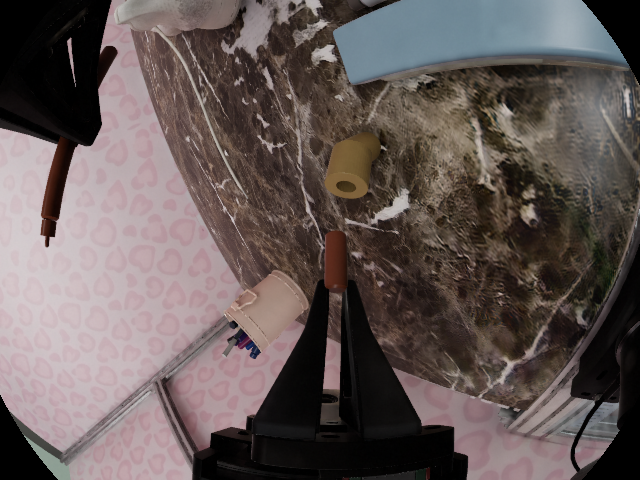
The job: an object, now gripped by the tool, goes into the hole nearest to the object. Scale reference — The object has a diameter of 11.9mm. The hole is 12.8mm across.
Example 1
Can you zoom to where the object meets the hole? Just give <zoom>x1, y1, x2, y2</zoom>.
<zoom>240, 120, 450, 330</zoom>
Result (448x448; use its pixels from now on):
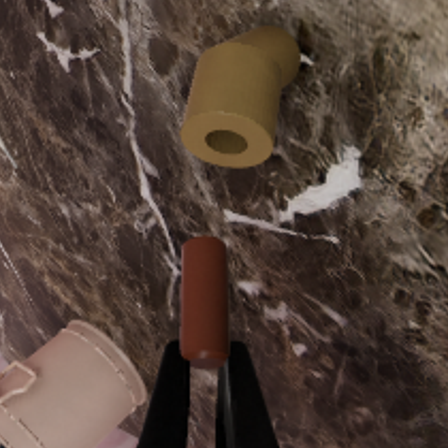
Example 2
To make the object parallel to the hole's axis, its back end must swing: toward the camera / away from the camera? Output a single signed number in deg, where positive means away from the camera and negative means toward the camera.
8
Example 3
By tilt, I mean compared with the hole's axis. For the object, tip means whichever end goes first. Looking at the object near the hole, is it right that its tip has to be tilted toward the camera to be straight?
Yes
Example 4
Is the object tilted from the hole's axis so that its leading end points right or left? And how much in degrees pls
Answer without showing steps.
left, 11°
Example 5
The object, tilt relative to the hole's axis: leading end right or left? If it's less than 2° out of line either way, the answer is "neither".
left
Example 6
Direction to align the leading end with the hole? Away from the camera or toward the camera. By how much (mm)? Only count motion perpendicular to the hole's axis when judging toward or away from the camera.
away, 4 mm
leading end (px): (204, 244)
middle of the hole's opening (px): (226, 142)
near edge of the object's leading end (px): (206, 232)
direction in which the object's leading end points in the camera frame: [0.02, -0.88, 0.47]
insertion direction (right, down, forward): [0.21, -0.91, 0.35]
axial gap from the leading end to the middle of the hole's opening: 35 mm
